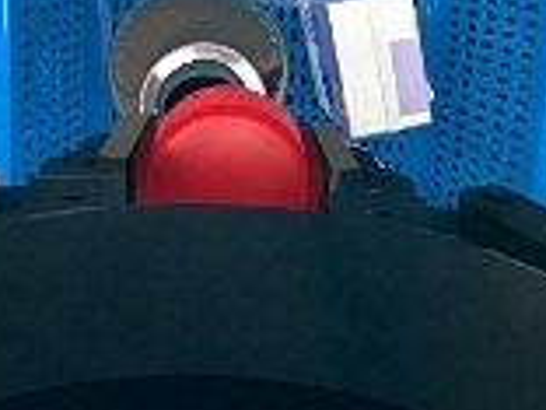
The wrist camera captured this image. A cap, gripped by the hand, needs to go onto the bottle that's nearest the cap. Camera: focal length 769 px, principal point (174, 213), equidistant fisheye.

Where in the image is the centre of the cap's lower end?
(228, 161)
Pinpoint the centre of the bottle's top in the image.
(205, 120)
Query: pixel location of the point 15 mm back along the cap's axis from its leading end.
(227, 184)
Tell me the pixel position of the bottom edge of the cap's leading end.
(226, 232)
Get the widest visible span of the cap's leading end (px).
153 px
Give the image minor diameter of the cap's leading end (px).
146 px
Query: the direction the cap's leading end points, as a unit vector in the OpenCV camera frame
[0.07, -0.35, 0.94]
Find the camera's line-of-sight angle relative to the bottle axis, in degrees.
12 deg
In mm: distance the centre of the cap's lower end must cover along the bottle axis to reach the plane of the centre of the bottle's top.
Can't tell exactly from nearly end-on: roughly 27 to 47 mm. A look from the side would settle it.
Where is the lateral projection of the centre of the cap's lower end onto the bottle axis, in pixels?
(209, 153)
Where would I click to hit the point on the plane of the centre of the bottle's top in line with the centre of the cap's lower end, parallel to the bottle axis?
(220, 126)
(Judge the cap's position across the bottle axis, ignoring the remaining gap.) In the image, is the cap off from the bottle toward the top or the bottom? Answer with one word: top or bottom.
bottom
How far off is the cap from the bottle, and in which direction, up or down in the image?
2 mm down
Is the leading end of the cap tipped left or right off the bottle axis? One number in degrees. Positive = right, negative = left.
3
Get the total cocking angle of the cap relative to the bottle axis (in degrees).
4 deg
